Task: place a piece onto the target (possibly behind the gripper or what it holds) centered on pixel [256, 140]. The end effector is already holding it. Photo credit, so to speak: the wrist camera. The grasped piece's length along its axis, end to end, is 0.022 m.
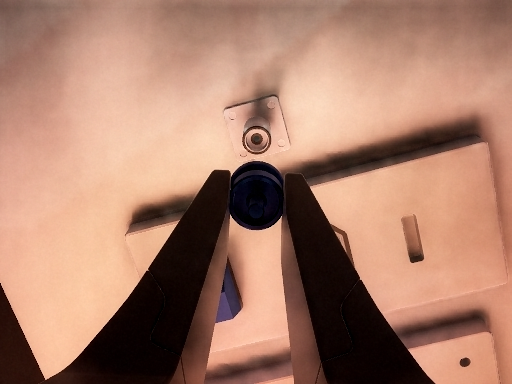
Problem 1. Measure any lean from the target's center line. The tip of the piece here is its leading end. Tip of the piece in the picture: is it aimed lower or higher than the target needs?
lower

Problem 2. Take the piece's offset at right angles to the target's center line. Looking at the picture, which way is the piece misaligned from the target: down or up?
Down

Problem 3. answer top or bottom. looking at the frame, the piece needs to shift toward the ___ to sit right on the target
top
